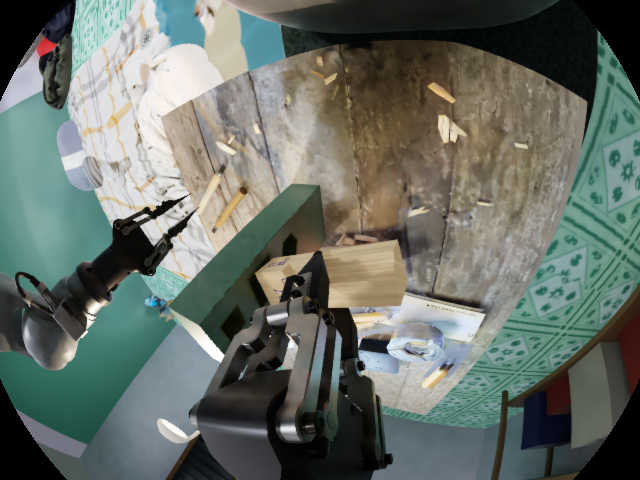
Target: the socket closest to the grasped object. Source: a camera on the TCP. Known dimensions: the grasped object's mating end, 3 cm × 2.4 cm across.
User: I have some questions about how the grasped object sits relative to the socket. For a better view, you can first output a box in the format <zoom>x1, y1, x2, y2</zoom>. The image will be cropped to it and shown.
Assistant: <zoom>220, 190, 430, 400</zoom>
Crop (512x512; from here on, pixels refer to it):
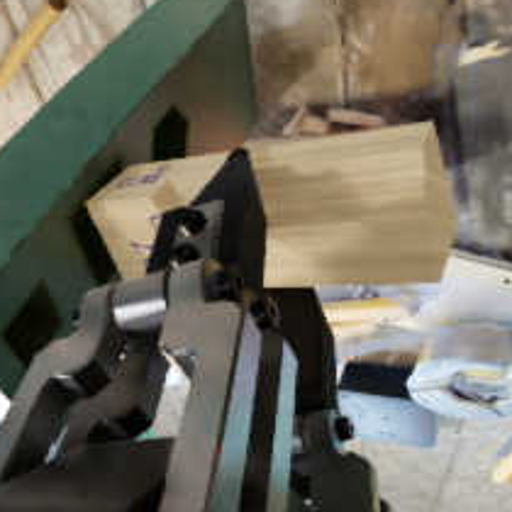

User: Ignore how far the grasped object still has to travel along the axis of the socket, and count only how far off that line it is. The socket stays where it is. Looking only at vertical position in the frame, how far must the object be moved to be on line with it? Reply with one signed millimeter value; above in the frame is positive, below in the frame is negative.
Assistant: -2.3 mm

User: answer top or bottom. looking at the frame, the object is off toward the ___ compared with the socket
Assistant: top

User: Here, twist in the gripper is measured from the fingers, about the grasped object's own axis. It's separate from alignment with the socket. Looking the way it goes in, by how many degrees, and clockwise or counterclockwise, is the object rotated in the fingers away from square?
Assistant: It's rotated 11° clockwise away from square.

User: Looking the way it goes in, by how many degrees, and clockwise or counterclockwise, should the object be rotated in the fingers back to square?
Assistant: It should be rotated 11° counterclockwise back to square.

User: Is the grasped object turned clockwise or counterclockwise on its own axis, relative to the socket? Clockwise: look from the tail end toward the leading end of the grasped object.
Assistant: Clockwise

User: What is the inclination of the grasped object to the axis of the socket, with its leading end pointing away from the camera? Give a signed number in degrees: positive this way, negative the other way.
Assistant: +17

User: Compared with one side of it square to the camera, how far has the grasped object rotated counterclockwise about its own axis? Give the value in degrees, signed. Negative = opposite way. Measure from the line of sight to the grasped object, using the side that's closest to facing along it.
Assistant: +30

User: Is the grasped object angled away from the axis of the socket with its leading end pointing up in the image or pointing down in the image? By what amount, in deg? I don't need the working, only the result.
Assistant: Down, 13°

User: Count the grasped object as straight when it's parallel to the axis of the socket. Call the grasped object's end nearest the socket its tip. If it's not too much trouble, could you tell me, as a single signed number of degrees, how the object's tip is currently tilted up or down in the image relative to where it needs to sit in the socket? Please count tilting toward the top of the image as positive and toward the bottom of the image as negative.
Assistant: -13°
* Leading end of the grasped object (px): [127, 223]
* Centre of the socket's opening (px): [109, 225]
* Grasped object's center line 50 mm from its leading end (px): [257, 216]
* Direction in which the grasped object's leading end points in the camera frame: [-0.83, 0.15, 0.54]
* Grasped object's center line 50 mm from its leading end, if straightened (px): [272, 261]
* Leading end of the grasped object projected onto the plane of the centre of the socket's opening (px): [109, 218]
